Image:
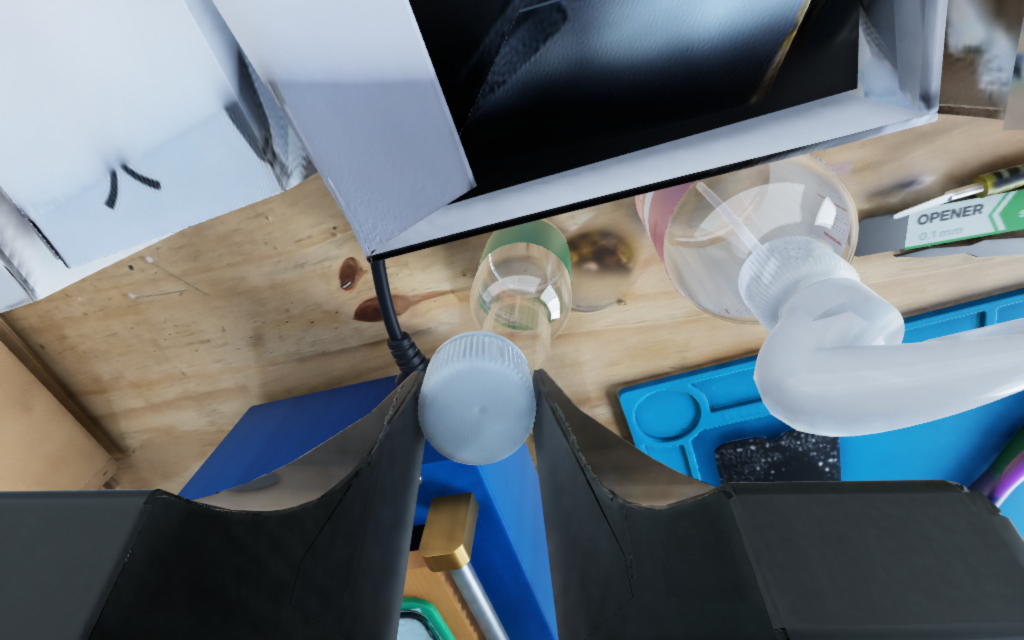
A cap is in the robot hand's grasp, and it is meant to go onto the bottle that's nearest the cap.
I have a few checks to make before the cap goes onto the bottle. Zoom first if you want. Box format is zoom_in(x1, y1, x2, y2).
zoom_in(350, 210, 650, 510)
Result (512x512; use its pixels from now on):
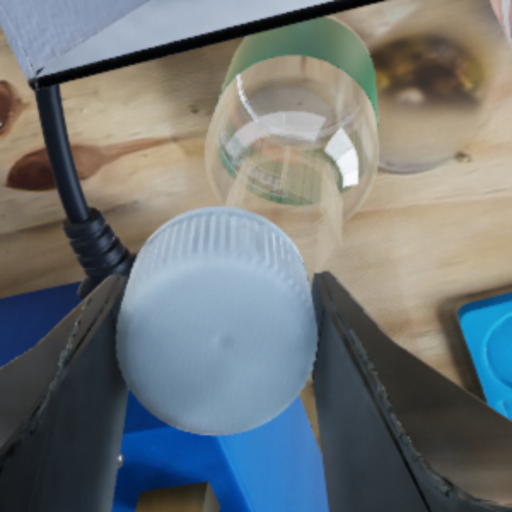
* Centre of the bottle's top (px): (278, 242)
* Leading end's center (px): (219, 290)
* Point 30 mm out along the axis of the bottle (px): (266, 331)
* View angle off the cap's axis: 22.5°
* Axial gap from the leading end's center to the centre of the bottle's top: 30.3 mm
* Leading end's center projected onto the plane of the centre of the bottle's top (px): (238, 205)
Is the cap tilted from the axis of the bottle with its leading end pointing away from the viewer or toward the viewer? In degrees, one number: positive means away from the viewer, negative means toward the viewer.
14.6
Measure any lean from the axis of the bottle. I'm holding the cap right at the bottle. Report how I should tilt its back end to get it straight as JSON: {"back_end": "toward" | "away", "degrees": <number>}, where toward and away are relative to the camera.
{"back_end": "away", "degrees": 14.6}
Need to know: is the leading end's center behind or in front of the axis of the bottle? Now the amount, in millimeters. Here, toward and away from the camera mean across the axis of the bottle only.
7.6 mm in front
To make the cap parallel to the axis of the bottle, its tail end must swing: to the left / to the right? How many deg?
4.4° left
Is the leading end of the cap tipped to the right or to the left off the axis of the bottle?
Left
